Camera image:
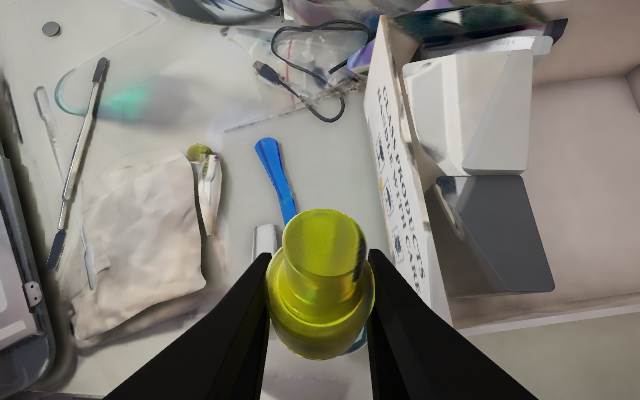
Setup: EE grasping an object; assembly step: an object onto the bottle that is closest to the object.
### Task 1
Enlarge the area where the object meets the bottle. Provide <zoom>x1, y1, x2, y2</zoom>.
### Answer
<zoom>210, 180, 430, 400</zoom>
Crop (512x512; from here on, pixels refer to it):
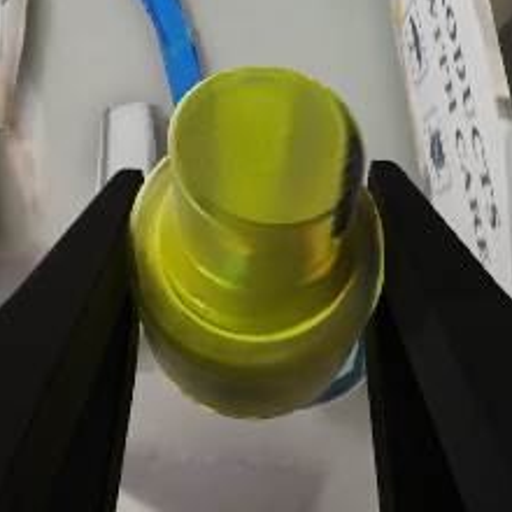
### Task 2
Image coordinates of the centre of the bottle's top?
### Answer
x=299, y=327
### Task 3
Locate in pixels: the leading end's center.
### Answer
x=249, y=302
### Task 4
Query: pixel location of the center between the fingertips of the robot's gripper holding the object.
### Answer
x=255, y=201
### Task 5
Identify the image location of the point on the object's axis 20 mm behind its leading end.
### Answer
x=254, y=253
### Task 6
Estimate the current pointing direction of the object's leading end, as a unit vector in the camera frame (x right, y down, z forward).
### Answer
[-0.04, 0.52, 0.86]
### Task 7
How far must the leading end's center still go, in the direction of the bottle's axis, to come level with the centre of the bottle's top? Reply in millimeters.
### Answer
Hard to tell when looking along the axis: roughly 19 to 35 mm. A side view would settle it.
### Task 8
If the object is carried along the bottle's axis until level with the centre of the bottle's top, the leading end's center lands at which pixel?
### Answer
x=248, y=303
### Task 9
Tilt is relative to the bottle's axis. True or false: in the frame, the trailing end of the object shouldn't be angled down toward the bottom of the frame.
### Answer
False
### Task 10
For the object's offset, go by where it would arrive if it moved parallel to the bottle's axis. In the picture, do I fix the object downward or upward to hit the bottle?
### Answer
Fix it downward in the picture.
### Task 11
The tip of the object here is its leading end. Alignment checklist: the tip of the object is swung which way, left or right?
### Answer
left
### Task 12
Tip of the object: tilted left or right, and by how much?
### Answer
Left by 2°
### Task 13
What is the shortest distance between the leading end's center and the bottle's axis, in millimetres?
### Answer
8.8
